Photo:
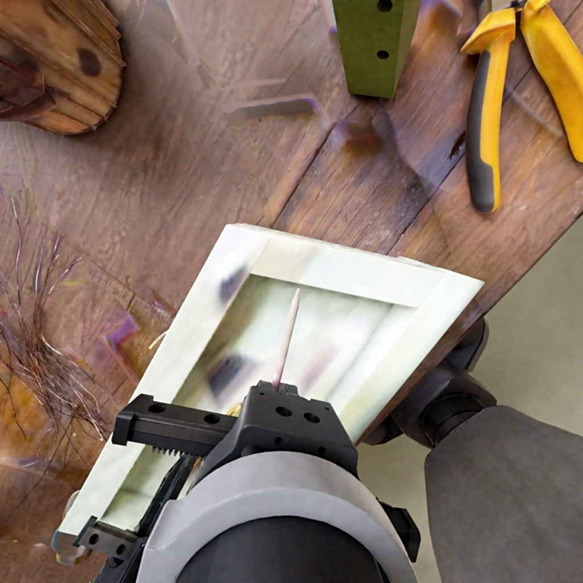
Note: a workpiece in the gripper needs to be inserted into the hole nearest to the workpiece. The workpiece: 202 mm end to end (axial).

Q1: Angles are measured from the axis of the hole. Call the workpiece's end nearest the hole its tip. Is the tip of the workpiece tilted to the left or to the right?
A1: The tip is tilted to the left.
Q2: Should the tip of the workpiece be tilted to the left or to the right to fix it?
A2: The tip should be tilted to the right.
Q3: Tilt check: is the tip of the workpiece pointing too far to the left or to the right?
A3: left
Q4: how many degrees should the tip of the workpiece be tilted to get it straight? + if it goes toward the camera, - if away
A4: +12°
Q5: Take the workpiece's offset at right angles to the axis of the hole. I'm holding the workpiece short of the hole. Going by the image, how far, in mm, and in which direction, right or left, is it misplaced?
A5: 2 mm, left
